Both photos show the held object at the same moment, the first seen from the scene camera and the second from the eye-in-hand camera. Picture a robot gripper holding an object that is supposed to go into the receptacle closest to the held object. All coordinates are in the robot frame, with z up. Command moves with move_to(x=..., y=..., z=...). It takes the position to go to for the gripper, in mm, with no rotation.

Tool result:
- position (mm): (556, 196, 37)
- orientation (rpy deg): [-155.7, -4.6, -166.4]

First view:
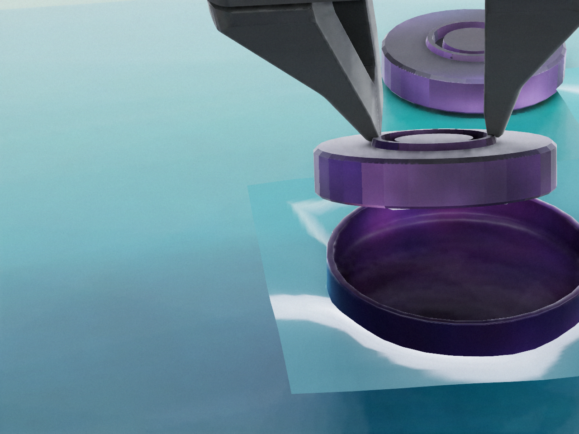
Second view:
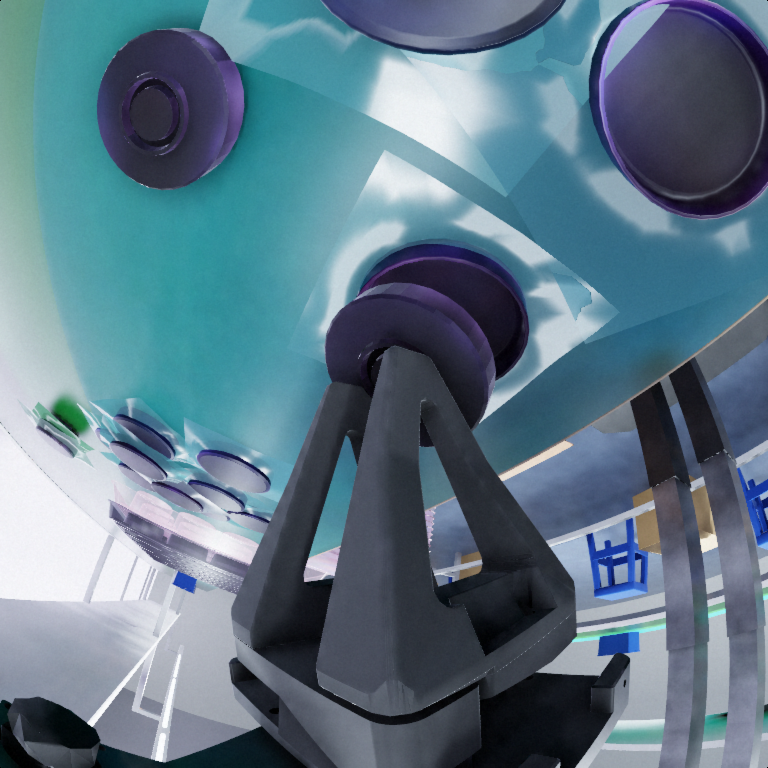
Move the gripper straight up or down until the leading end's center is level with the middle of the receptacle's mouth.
move_to(x=556, y=196, z=25)
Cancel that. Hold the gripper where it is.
move_to(x=556, y=196, z=37)
